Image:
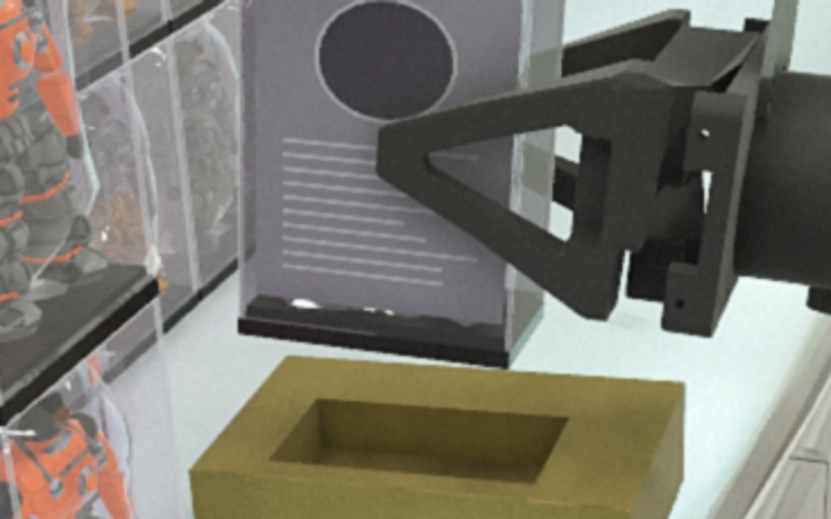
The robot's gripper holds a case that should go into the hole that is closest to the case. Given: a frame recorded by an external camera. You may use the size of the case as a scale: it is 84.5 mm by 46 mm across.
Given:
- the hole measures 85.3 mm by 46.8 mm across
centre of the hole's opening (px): (419, 438)
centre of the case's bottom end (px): (392, 326)
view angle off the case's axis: 69 deg
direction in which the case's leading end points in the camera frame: [0.01, 0.89, 0.46]
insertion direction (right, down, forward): [0.10, 0.87, 0.48]
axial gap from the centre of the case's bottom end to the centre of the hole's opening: 37 mm
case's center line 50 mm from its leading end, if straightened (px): (382, 169)
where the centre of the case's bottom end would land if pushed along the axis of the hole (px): (398, 433)
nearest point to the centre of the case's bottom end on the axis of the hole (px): (413, 330)
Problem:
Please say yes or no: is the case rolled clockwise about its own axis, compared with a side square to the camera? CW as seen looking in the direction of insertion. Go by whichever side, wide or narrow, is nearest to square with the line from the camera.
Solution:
yes
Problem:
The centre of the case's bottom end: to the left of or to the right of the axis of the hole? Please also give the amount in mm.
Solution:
left, 7 mm
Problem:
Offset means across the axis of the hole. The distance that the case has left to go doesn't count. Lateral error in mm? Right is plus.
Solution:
-7 mm
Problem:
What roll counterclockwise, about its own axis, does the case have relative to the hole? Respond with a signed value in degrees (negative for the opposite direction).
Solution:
+1
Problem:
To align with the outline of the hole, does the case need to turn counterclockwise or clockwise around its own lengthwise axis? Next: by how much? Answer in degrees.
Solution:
clockwise, 1 deg
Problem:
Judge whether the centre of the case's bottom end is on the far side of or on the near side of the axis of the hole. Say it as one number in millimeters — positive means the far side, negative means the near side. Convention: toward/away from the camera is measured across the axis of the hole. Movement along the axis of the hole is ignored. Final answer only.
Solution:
+4
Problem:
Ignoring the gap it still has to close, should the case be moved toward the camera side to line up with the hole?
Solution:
Yes
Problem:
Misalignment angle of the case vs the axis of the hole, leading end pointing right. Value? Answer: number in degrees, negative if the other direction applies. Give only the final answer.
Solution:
-5
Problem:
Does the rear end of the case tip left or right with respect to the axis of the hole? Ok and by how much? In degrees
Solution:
right, 5 deg
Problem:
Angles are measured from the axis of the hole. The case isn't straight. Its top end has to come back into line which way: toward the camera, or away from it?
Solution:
toward
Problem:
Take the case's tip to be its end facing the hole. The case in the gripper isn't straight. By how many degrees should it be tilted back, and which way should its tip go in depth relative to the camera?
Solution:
2°, tip away from the camera
